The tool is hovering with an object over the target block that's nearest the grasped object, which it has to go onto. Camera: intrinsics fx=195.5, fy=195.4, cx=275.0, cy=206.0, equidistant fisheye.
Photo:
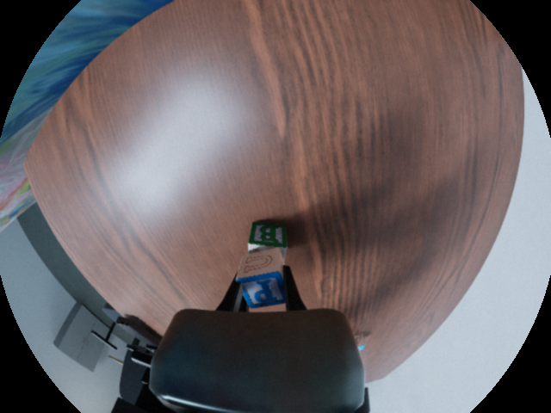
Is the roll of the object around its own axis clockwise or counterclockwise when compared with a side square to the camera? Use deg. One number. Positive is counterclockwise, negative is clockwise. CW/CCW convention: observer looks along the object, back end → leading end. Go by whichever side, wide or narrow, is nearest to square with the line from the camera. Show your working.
Across its leading end, its midline runs from (248, 269) to (284, 262)
Square to the camera, that would run from (246, 264) to (284, 267)
So it's rolled about 21° counterclockwise
Final answer: 21
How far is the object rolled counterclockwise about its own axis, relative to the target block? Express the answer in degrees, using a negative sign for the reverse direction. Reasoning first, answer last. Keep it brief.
Across its leading end, its midline runs from (248, 269) to (284, 262)
Matched to the target block, that would run from (246, 264) to (284, 267)
So it's rolled about 22° counterclockwise
Final answer: 22
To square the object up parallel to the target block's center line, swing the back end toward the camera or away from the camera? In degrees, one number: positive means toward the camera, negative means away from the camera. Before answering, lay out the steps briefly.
If it were straight, the object would be seen about 47° from end-on
It's seen about 37° from end-on
Its back end leans 47 - 37 = 10° toward the camera, so its leading end points away from the camera
Final answer: -10
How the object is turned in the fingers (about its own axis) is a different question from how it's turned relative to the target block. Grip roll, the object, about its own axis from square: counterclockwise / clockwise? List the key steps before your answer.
Across its leading end, its midline runs from (248, 269) to (284, 262)
Square in the fingers, that would run from (247, 266) to (284, 265)
So it's rolled about 11° counterclockwise
Final answer: counterclockwise
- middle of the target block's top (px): (266, 259)
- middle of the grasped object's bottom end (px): (265, 266)
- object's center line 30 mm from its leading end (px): (263, 292)
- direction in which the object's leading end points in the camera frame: [0.01, -0.33, 0.94]
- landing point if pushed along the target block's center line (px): (266, 261)
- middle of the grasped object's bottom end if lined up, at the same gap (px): (265, 263)
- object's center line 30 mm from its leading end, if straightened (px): (263, 296)
